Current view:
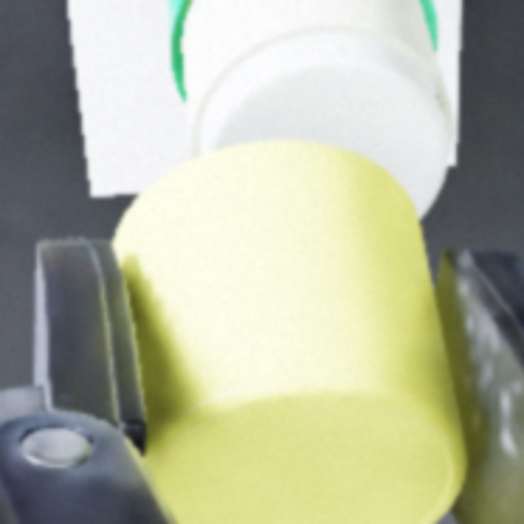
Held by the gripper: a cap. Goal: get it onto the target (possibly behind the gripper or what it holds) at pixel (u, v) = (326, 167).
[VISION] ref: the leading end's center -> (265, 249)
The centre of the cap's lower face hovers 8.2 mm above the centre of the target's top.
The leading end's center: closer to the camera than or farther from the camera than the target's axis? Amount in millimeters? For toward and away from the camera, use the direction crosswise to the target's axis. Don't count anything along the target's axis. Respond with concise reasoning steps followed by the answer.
Leading end at (265, 249), target at (326, 167)
Gap along the axis ≈ 8.2 mm
Pushed straight on, it lands at (259, 203)
Its miss has a component of 24.4 px farther from the camera
Scale that way ≈ 8.14 px/mm
Offset = 24.4 / 8.14 = 3.0 mm
Answer: farther, 3.0 mm

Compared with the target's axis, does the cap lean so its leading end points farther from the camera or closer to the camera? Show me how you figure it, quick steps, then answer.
If it were straight, the cap would be seen about 36° from end-on
It's seen about 48° from end-on
Its back end leans 48 - 36 = 12° farther from the camera, so its leading end points closer to the camera
Answer: closer
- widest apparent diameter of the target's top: 250 px
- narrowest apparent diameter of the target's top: 202 px
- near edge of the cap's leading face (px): (245, 141)
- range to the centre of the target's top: 18.2 cm
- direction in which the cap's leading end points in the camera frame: [-0.02, -0.77, 0.64]
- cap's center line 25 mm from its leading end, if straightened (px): (286, 415)
